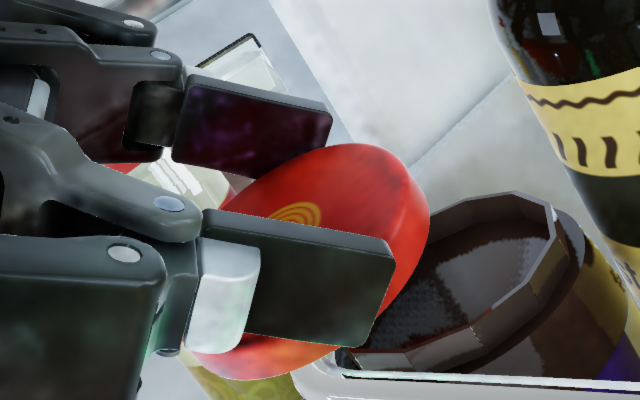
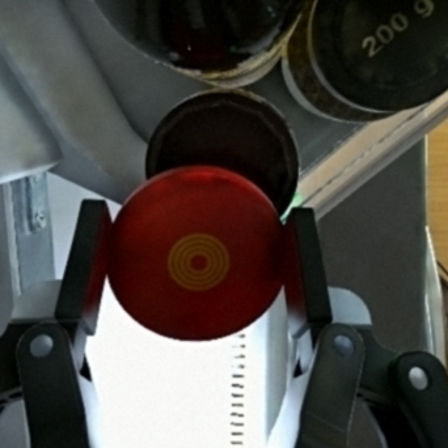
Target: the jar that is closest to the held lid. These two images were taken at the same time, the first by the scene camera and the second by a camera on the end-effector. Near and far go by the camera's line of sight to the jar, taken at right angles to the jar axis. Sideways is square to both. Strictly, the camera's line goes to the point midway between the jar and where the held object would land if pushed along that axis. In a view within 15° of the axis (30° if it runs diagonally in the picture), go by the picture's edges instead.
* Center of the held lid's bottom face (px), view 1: [305, 268]
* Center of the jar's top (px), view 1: [438, 266]
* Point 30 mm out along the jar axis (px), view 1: [375, 158]
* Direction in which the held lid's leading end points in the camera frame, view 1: [0.51, 0.71, 0.49]
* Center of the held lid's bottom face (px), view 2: [198, 249]
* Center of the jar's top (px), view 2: [218, 173]
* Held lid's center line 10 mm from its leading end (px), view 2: [198, 261]
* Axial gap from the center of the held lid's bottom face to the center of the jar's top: 13.7 mm
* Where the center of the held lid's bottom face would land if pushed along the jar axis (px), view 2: [204, 237]
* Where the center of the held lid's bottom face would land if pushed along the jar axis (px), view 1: [335, 313]

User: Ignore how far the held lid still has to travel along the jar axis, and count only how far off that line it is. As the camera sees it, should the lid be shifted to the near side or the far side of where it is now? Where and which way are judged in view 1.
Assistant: the near side

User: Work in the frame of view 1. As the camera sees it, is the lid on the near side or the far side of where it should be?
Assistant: the far side

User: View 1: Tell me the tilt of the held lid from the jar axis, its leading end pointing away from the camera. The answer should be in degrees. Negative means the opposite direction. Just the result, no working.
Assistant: 10

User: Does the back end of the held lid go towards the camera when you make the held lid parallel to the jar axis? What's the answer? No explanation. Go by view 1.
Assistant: No

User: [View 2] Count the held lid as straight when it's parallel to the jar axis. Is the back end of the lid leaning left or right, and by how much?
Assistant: Right, 10°

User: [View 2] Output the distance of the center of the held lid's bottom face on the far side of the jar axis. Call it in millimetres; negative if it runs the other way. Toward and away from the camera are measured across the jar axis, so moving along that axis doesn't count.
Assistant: 26.2

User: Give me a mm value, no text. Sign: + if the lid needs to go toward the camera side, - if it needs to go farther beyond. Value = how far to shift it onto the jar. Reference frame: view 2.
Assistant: 26.2
